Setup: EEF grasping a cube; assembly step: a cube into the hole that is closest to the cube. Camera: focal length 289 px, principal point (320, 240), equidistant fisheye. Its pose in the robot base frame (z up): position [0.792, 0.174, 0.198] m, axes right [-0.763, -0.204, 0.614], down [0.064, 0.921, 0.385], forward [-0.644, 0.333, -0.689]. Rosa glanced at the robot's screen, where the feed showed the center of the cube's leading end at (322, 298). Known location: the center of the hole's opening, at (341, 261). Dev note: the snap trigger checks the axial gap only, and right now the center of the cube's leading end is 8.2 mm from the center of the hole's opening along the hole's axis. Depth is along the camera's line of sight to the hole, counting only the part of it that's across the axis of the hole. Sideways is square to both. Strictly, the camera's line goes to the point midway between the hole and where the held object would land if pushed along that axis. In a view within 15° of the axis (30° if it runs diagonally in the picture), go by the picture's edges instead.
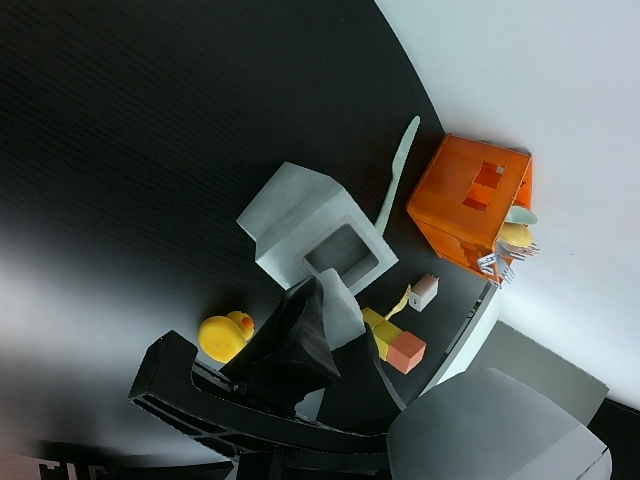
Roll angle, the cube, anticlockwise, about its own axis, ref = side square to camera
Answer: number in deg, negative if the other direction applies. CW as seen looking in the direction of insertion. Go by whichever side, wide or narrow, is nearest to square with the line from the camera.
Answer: 21
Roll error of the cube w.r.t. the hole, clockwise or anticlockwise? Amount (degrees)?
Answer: clockwise, 7 deg
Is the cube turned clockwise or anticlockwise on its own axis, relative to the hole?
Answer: clockwise
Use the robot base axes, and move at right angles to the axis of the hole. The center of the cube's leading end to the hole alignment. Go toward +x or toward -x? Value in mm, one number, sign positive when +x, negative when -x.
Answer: -7.8
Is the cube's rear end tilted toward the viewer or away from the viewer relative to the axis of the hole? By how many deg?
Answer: away, 1 deg
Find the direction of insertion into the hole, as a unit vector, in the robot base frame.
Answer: [-0.47, 0.00, -0.88]
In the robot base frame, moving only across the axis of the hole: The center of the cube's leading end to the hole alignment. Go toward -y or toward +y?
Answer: -y
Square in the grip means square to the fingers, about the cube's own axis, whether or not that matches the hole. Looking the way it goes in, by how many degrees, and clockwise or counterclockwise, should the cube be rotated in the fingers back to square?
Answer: It should be rotated 9° counterclockwise back to square.
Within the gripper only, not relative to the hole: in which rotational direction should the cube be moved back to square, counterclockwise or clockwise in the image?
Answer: Counterclockwise
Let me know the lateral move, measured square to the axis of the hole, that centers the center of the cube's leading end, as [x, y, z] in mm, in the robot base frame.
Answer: [-7.8, -21.4, 4.2]
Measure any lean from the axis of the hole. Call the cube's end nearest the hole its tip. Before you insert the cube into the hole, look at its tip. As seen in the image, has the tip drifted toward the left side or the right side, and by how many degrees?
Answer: The right side, 4 degrees
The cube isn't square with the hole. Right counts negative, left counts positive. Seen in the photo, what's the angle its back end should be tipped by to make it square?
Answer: -4°
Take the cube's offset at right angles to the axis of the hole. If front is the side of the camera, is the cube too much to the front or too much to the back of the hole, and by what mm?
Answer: Too much to the back, 13.0 mm.
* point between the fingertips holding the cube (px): (326, 306)
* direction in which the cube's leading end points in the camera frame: [-0.12, -0.42, 0.90]
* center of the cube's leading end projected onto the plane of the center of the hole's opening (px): (319, 290)
